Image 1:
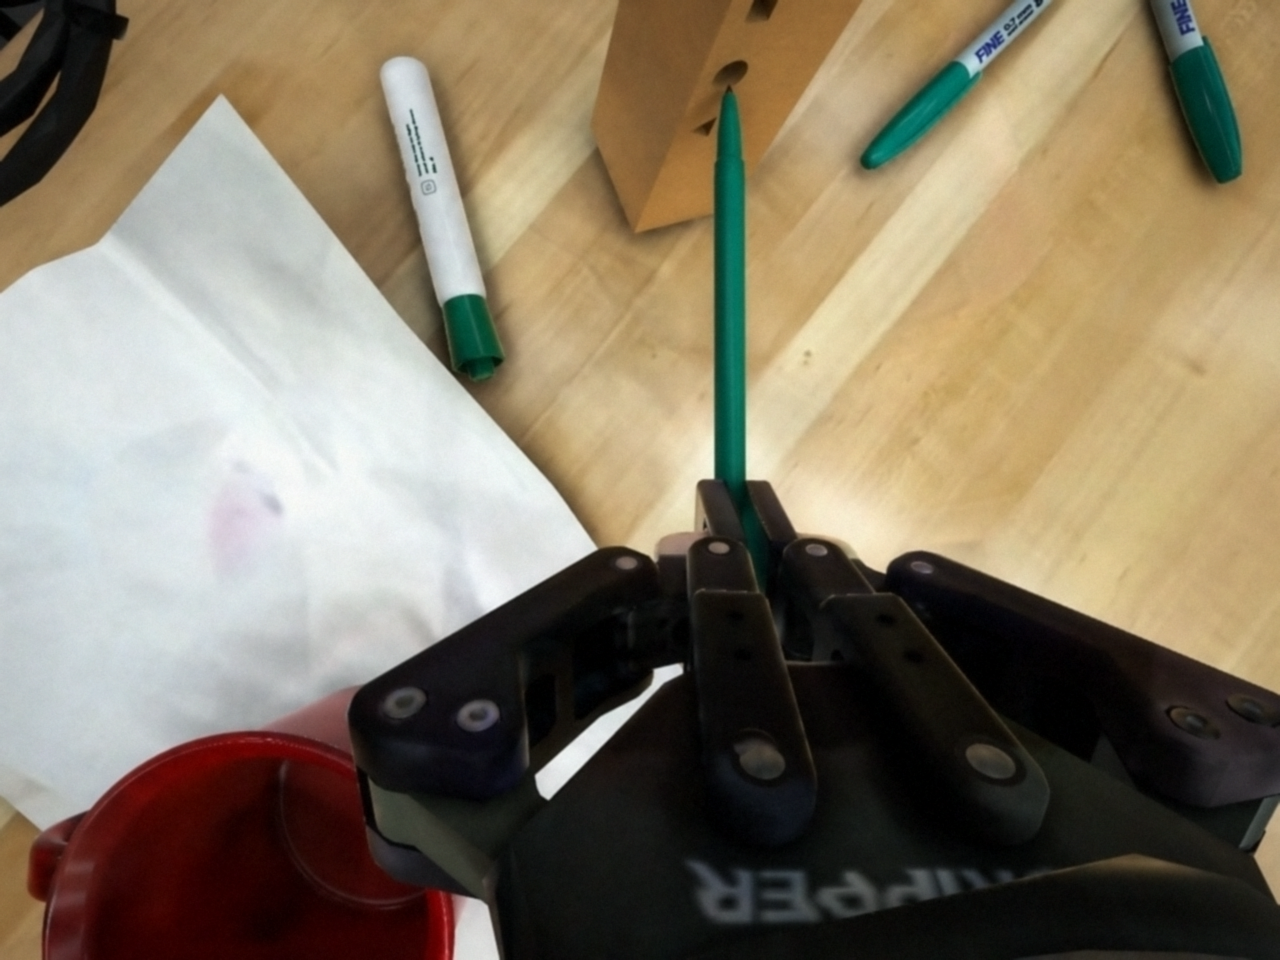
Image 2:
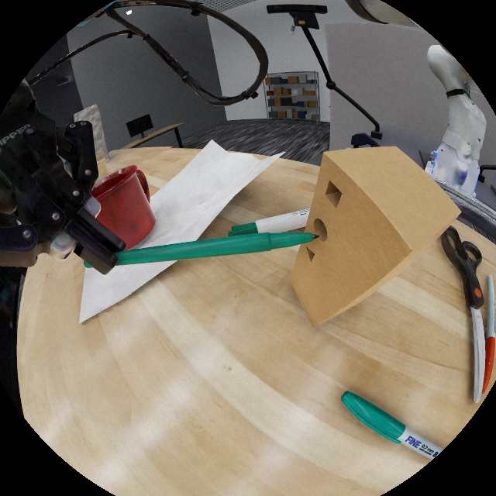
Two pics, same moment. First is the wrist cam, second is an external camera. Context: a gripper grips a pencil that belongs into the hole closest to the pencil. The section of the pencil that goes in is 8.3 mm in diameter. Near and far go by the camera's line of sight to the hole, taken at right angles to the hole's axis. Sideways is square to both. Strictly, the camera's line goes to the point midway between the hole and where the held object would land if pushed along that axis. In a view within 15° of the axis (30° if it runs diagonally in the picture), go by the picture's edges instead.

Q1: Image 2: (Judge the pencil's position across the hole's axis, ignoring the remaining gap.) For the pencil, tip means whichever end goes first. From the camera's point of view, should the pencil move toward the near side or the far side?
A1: Toward the near side.
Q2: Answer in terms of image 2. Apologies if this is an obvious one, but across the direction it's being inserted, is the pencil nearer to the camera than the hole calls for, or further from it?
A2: further
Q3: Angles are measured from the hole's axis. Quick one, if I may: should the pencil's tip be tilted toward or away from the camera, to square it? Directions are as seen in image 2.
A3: Away
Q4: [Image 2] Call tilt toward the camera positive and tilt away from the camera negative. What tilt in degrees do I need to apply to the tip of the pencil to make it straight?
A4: -17°
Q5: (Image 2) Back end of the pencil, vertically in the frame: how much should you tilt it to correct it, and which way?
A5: 13°, down
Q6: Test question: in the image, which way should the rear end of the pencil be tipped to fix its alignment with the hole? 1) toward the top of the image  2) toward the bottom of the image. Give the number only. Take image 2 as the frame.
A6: 2
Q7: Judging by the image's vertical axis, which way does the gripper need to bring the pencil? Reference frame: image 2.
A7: Up
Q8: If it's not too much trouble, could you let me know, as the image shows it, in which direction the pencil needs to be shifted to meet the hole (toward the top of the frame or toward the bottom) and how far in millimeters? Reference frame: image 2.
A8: Toward the top of the frame, 2 mm
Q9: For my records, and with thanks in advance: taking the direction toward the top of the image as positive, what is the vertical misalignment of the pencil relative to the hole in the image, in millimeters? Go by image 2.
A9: -2 mm
